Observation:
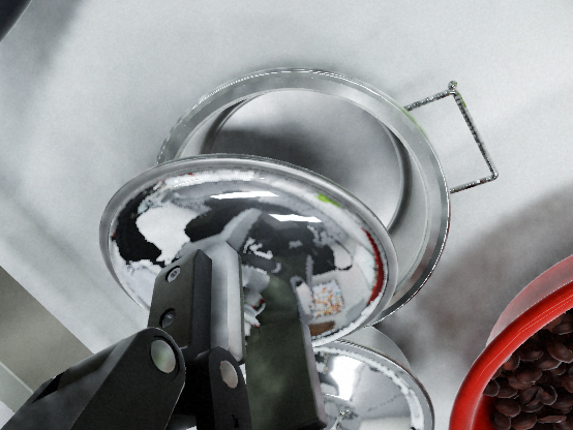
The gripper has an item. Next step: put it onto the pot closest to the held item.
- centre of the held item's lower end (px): (244, 271)
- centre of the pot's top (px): (289, 225)
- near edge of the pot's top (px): (340, 72)
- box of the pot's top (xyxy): [150, 66, 451, 339]
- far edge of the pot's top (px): (254, 332)
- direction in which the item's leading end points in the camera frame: [0.15, -0.75, 0.64]
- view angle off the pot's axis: 28°
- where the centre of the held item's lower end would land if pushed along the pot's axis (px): (253, 246)
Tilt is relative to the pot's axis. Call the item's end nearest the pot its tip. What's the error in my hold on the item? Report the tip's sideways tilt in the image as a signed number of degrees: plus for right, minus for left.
-7°
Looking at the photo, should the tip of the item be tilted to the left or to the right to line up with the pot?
To the right.
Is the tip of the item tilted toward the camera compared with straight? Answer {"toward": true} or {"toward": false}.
{"toward": true}
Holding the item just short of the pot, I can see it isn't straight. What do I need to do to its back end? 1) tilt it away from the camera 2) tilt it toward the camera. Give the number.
2
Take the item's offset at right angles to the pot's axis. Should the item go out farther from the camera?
No
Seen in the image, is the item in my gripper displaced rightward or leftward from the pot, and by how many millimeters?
Leftward, 10.0 mm
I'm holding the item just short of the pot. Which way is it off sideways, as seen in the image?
Left.
